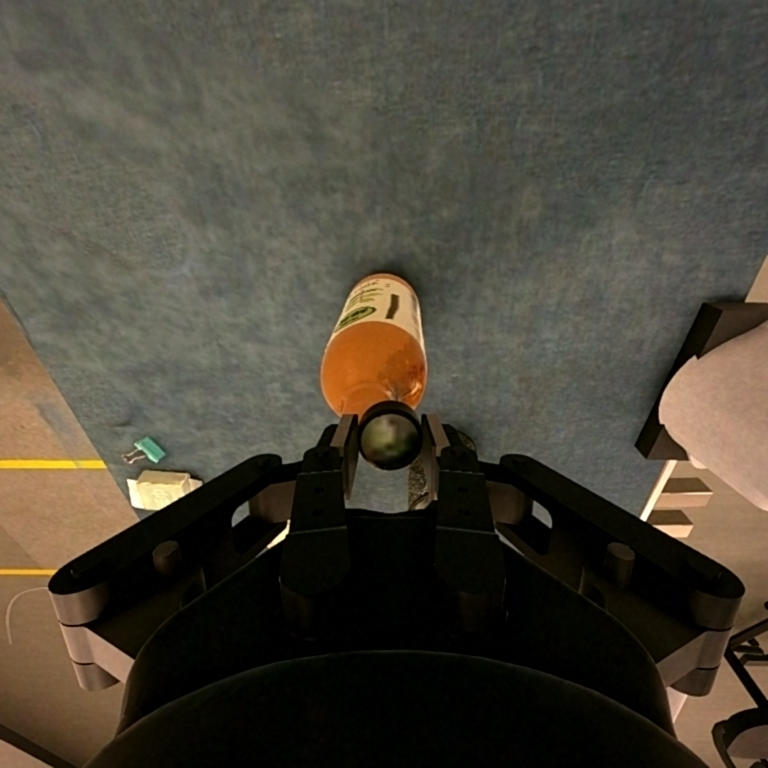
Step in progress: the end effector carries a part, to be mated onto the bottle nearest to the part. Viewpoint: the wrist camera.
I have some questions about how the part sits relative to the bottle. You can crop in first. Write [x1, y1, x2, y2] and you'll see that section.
[340, 340, 500, 500]
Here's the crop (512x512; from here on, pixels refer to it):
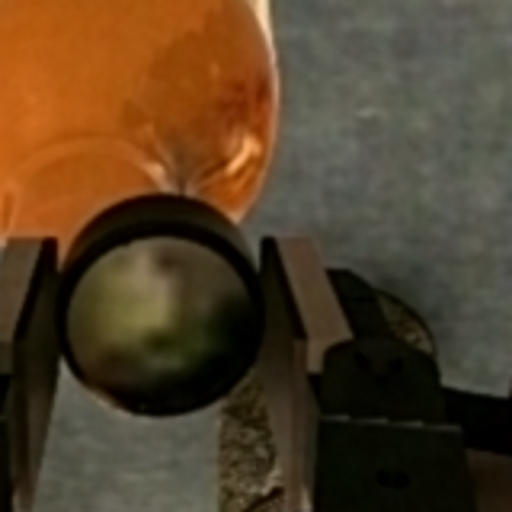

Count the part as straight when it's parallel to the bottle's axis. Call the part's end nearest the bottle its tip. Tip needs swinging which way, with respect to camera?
Toward the camera.

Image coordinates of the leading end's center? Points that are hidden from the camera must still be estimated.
(159, 285)

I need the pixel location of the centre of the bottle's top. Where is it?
(87, 264)

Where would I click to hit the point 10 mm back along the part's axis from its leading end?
(158, 311)

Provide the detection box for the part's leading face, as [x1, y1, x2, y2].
[60, 190, 257, 376]

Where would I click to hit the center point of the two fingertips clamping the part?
(159, 317)

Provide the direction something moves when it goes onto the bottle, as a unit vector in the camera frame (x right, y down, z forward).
[0.04, -0.51, 0.86]

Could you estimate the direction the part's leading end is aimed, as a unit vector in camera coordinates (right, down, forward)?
[0.03, -0.24, 0.97]

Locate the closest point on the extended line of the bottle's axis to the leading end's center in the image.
(84, 282)

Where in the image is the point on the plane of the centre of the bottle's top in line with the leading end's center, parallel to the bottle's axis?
(160, 266)
